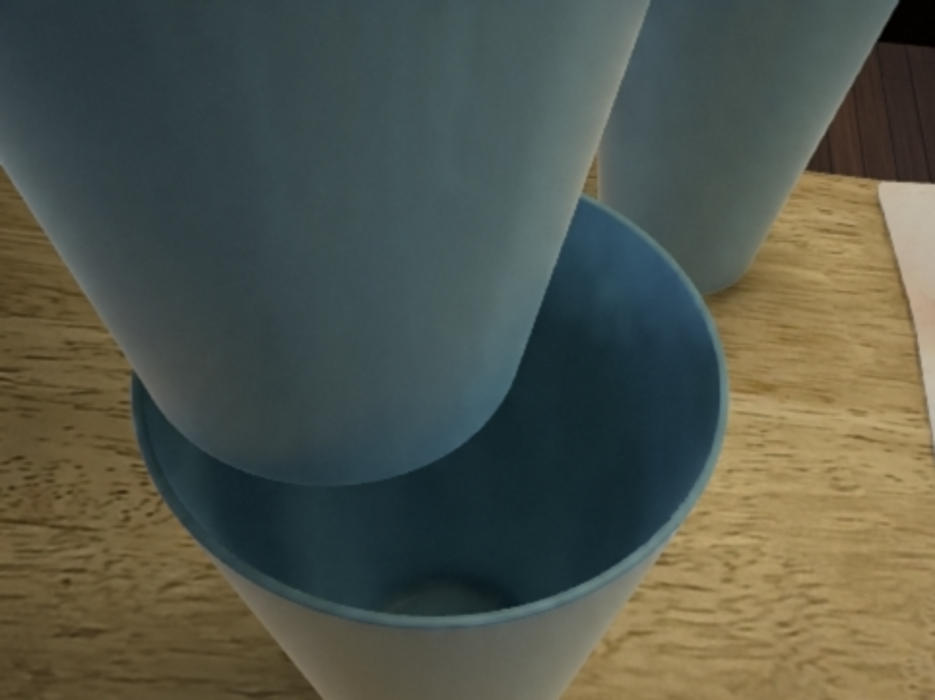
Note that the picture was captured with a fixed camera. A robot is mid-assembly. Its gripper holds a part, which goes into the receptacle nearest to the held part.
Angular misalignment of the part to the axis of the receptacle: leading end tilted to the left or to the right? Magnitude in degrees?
1° left
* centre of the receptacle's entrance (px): (442, 357)
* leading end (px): (337, 339)
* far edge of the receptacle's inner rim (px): (421, 163)
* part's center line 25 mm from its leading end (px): (324, 212)
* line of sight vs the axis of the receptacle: 39°
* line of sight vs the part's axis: 40°
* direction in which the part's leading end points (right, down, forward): [-0.15, 0.54, 0.83]
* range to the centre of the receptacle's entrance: 16.2 cm
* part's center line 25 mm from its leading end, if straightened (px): (319, 212)
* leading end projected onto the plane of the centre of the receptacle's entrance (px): (339, 352)
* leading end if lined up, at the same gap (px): (442, 344)
